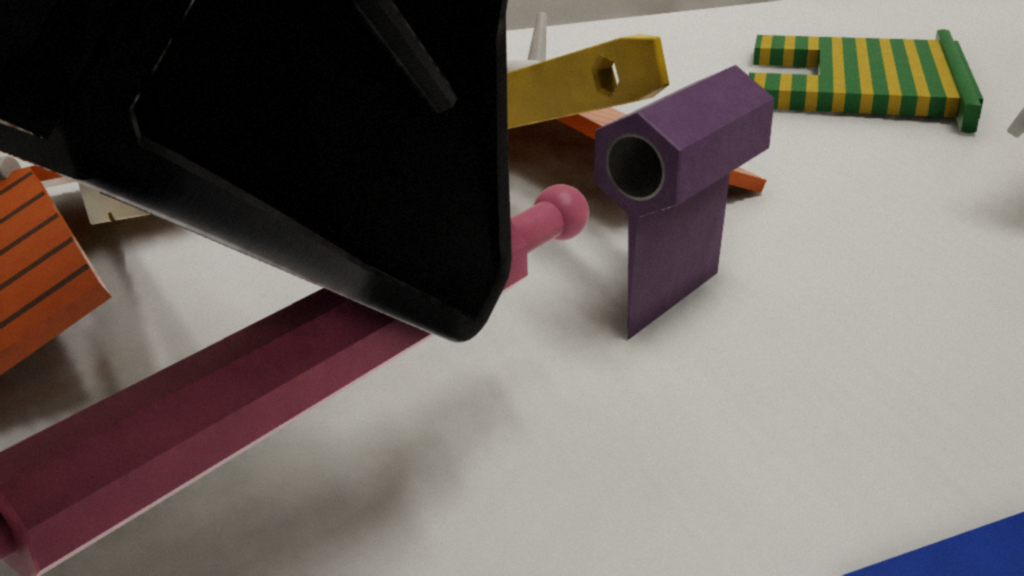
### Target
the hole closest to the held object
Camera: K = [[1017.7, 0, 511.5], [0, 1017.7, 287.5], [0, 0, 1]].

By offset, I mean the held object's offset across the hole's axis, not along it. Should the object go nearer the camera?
No
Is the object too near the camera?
Yes
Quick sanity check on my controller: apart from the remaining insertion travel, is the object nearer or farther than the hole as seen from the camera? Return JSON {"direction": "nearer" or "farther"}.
{"direction": "nearer"}
